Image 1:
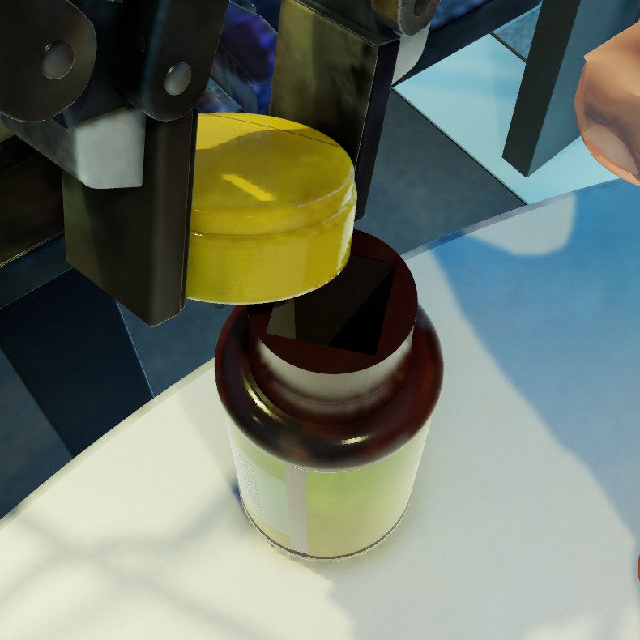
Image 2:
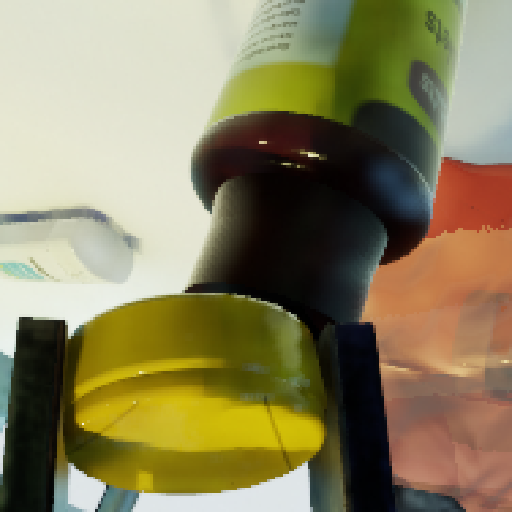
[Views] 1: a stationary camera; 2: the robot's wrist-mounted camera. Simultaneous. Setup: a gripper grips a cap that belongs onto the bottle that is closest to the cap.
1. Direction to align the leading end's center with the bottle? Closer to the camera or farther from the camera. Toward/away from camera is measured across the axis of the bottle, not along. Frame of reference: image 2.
Farther
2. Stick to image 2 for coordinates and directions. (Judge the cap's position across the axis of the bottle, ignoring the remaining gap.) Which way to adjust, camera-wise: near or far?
Far.
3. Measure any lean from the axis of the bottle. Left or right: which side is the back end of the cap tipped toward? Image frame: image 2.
Right
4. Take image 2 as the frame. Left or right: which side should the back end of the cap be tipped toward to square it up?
Left
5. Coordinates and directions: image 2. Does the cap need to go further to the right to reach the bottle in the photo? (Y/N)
Y
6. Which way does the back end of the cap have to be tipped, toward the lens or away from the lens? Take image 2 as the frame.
Away from the lens
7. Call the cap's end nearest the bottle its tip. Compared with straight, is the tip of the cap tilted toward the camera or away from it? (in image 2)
The tip is tilted 17° away from the camera.
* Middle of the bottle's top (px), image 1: (333, 297)
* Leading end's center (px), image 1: (237, 242)
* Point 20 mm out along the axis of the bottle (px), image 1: (335, 238)
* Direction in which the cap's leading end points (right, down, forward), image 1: [-0.10, 0.79, 0.61]
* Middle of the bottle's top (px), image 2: (266, 323)
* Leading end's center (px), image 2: (189, 363)
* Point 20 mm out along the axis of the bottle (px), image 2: (231, 424)
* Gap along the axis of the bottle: 15.3 mm
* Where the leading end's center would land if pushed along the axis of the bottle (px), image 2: (220, 280)
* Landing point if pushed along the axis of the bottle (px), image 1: (242, 286)
